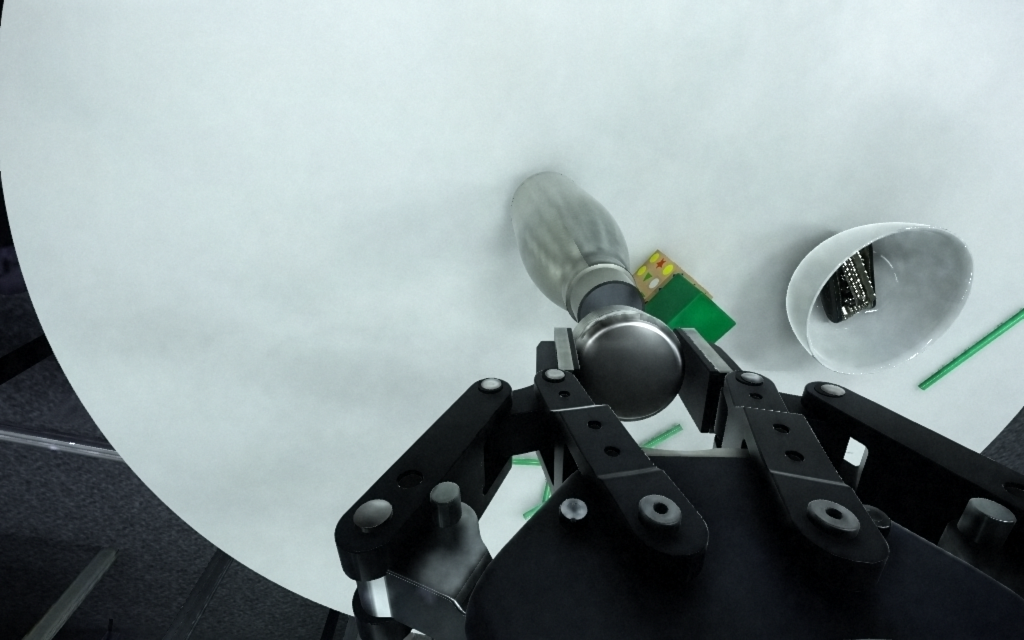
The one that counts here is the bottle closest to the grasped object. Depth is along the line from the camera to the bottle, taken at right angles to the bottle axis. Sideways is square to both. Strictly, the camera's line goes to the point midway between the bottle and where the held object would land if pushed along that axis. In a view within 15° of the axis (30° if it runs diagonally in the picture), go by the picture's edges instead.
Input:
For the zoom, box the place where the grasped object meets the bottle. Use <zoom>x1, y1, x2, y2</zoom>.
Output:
<zoom>520, 280, 700, 460</zoom>
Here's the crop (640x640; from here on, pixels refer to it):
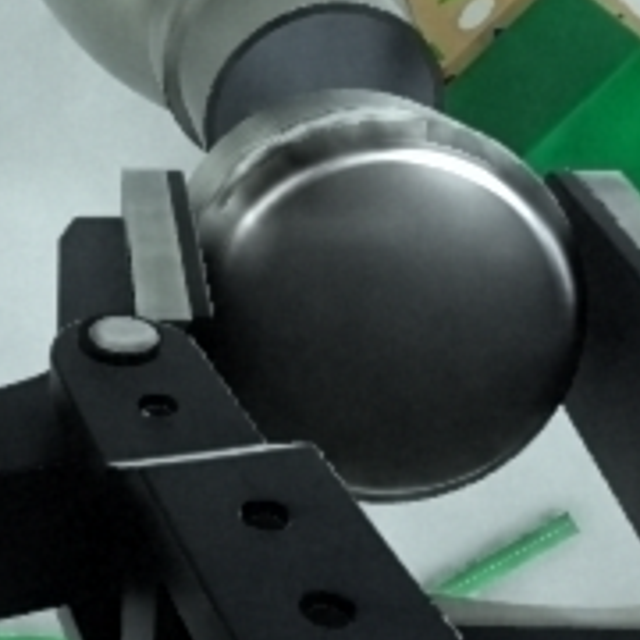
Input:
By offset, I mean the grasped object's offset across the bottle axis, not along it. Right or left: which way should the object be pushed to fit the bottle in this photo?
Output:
It should be pushed to the right.
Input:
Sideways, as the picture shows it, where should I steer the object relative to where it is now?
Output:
Further right
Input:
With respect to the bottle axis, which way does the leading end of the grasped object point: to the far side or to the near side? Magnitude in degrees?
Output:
far side, 19°
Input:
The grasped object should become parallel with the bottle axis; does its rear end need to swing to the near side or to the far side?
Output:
far side
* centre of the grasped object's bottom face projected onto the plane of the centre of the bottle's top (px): (272, 138)
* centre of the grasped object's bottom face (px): (339, 260)
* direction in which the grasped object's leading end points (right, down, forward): [0.05, -0.14, 0.99]
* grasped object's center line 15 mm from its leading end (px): (367, 292)
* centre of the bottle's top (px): (324, 116)
